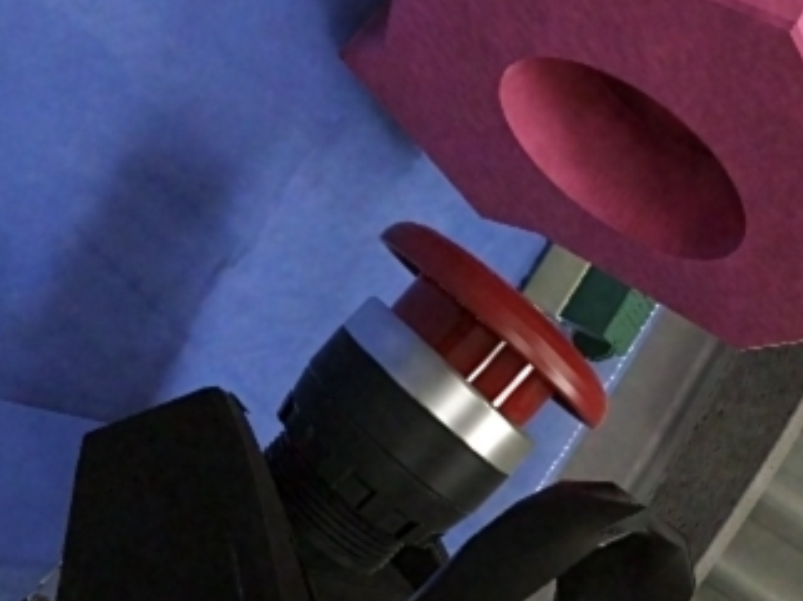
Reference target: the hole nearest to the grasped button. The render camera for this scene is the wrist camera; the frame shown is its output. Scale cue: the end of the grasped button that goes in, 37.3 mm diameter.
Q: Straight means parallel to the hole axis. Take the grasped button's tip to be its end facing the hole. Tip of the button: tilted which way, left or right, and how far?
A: 3.9° to the right
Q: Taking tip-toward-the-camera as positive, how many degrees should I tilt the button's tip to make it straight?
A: -8.6 degrees
